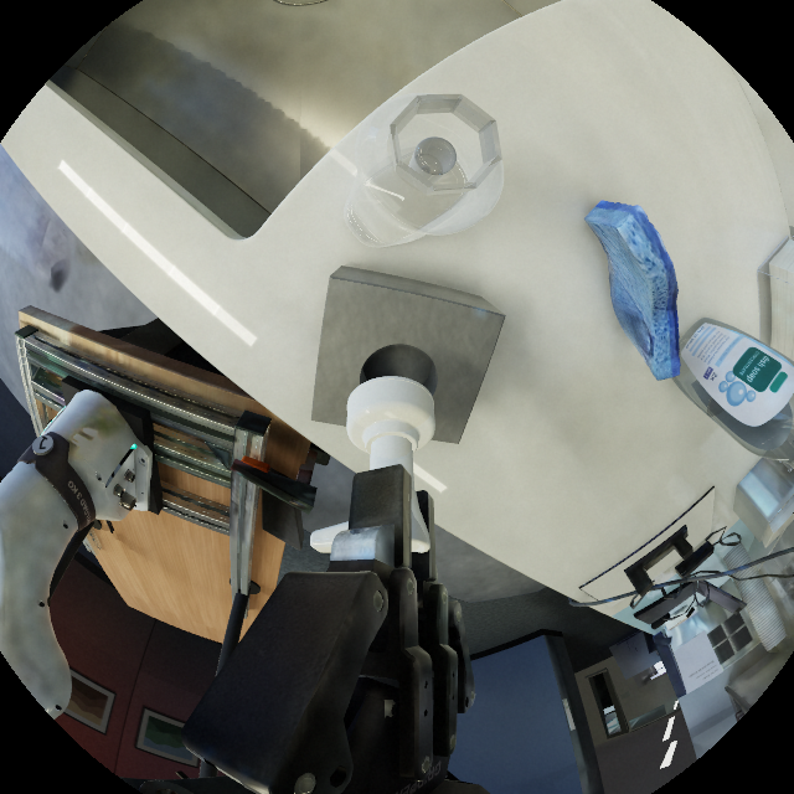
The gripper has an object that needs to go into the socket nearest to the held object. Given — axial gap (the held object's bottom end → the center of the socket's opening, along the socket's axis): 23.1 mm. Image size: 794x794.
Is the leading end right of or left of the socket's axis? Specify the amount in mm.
left, 5.1 mm
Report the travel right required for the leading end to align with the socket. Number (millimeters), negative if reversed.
5.1
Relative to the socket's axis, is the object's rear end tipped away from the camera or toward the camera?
away
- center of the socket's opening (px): [398, 381]
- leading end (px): [390, 407]
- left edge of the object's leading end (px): [347, 409]
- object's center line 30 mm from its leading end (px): [391, 460]
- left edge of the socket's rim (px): [359, 383]
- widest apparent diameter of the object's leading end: 86 px
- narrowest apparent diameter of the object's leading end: 57 px
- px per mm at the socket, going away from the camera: 1.7
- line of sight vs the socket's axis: 27°
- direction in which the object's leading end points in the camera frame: [-0.03, -0.73, 0.68]
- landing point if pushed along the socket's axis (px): [389, 385]
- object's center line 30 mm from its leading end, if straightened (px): [392, 445]
